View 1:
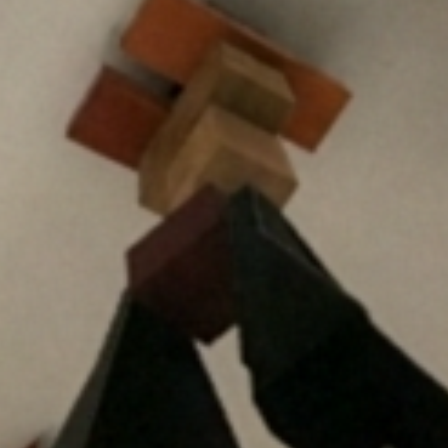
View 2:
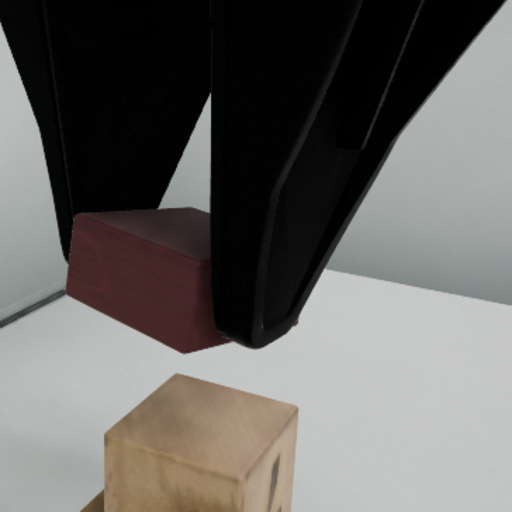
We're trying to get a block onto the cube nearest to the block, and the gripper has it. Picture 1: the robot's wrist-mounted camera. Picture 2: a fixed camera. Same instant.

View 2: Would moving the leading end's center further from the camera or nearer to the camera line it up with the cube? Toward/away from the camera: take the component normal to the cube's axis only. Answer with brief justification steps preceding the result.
View 2: leading end at (181, 311), cube at (204, 417)
View 1: leading end at (204, 244), cube at (235, 203)
Let g be the gap along the axis, d the offset away from view 2's camera, and s the offset to the right in view 2
s ≈ -4.7 mm
In view 2 it looks 17.6 mm out along the axis: 0.87 g + 0.5 d + 0.01 s = 17.6
In view 1 it looks -10.5 mm across the axis (right is positive): 0.95 d - 0.31 s = -10.5
Solving: g = 27.5 mm, d = -12.6 mm
Answer: further
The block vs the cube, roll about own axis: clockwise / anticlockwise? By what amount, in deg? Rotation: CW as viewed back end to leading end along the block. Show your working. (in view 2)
Across its leading end, its midline runs from (125, 285) to (246, 341)
Matched to the cube, that would run from (110, 289) to (259, 335)
So it's rolled about 16° clockwise
Answer: clockwise, 16°
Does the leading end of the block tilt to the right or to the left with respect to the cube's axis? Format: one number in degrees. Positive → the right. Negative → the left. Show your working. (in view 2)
Leading end at (181, 311)
10 mm back along its center line: (190, 255)
If it were straight, that would be at (182, 256)
The difference has a component of 7.6 px to the right
At about 5.91 px/mm, that's 7.6 / 5.91 = 1.3 mm
Its back end leans asin(1.3 / 10) = 7° that way, so its leading end points to the left
Answer: -7
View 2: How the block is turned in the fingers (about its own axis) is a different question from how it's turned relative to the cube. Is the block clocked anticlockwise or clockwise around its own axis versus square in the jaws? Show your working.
Across its leading end, its midline runs from (125, 285) to (246, 341)
Square in the fingers, that would run from (123, 286) to (248, 340)
So it's rolled about 2° clockwise
Answer: clockwise
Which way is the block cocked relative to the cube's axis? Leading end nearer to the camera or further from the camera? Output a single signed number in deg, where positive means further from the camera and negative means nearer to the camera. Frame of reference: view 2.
-4
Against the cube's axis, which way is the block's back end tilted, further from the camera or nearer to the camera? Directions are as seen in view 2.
further
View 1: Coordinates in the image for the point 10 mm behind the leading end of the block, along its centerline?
(210, 273)
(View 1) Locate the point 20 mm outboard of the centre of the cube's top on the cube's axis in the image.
(245, 242)
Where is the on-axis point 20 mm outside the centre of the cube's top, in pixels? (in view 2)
(207, 323)
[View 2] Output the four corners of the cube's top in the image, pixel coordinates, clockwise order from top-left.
(101, 432), (175, 370), (301, 403), (243, 477)
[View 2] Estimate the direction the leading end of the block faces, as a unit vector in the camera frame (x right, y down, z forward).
[-0.15, 0.96, 0.22]
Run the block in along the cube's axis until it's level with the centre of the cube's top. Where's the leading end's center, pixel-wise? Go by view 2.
(179, 452)
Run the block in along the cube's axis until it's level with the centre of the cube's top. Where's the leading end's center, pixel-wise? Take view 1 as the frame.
(195, 188)
